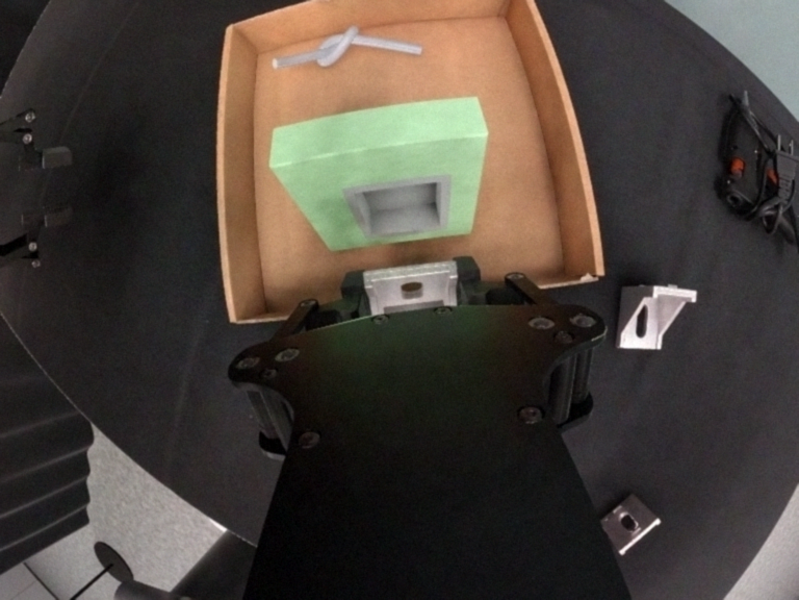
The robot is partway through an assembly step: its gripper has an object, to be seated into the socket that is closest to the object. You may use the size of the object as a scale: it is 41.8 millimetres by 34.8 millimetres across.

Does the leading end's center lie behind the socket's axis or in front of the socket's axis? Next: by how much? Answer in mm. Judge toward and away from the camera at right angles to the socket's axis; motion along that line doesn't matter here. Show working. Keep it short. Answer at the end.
Leading end at (410, 280), socket at (402, 211)
Gap along the axis ≈ 32.9 mm
Pushed straight in, it lands at (403, 211)
Its miss has a component of 0.4 px away from the viewer
Scale that way ≈ 1.04 px/mm
Offset = 0.4 / 1.04 = 0.4 mm
Final answer: Behind, 0.4 mm

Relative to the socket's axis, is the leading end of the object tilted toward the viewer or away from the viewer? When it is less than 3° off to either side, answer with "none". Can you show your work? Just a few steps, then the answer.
If it were straight, the object would be seen about 72° from end-on
It's seen about 70° from end-on
Its rear end leans 72 - 70 = 2° toward the viewer, so its leading end points away from the viewer
Final answer: none

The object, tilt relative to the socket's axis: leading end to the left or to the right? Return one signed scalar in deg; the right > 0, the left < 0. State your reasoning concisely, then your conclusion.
Leading end at (410, 280)
10 mm back along its center line: (413, 302)
If it were straight, that would be at (413, 302)
The difference has a component of 0.4 px to the right
At about 2.4 px/mm, that's 0.4 / 2.4 = 0.2 mm
Its rear end leans asin(0.2 / 10) = 1° that way, so its leading end points to the left
Final answer: -1

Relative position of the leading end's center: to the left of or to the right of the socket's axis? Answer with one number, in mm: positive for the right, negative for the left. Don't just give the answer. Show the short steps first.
Leading end at (410, 280), socket at (402, 211)
Gap along the axis ≈ 32.9 mm
Pushed straight in, it lands at (403, 211)
Its miss has a component of 1.2 px to the right
Scale that way ≈ 2.19 px/mm
Offset = 1.2 / 2.19 = 0.5 mm
Final answer: 0.5
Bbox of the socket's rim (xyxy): [353, 181, 441, 236]
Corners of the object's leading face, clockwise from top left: (398, 265), (419, 263), (420, 291), (403, 293)
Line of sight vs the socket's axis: 61°
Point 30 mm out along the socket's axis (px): (408, 273)
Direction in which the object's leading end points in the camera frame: [-0.11, -0.95, 0.30]
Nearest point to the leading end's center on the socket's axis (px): (409, 279)
